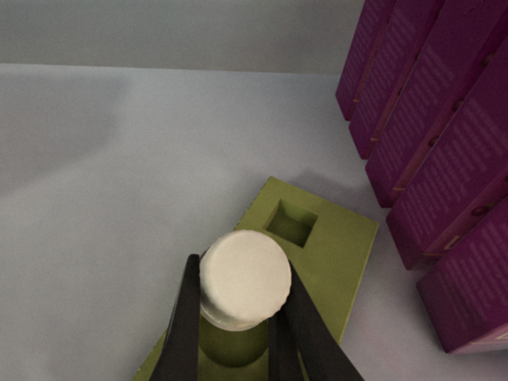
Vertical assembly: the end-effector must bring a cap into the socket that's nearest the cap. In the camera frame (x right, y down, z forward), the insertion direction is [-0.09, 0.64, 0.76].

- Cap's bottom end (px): [234, 283]
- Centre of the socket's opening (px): [234, 324]
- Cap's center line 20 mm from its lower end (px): [250, 272]
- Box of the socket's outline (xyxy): [195, 287, 273, 367]
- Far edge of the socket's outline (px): [238, 287]
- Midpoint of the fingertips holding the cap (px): [236, 263]
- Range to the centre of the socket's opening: 15.7 cm
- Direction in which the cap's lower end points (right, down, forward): [-0.30, 0.42, 0.86]
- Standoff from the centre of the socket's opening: 31 mm
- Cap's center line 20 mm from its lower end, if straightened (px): [237, 257]
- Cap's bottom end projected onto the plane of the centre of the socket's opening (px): [231, 313]
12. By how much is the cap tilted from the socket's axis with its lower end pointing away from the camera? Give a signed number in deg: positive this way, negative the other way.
12.5
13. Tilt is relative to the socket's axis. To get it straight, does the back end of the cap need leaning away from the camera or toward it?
Away from the camera
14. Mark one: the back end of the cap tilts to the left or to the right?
right
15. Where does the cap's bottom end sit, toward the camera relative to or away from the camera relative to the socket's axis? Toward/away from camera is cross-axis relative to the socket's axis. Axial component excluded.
Away
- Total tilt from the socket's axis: 18.2°
